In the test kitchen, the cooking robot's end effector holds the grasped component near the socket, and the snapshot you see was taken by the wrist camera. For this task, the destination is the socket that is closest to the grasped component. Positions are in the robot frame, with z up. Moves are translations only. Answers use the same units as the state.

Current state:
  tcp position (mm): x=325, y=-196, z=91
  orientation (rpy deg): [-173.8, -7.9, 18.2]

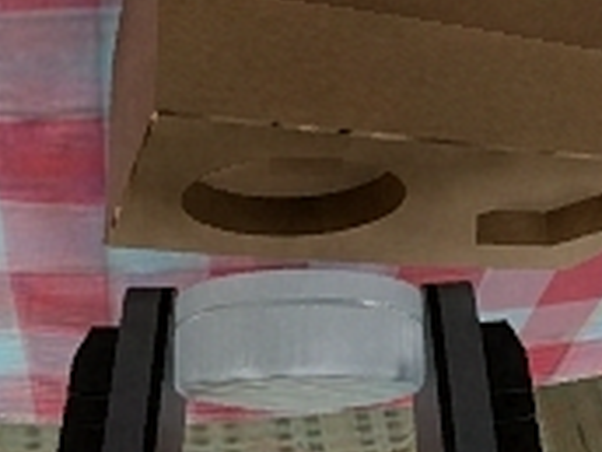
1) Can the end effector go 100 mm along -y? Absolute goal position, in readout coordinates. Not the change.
x=325, y=-296, z=91
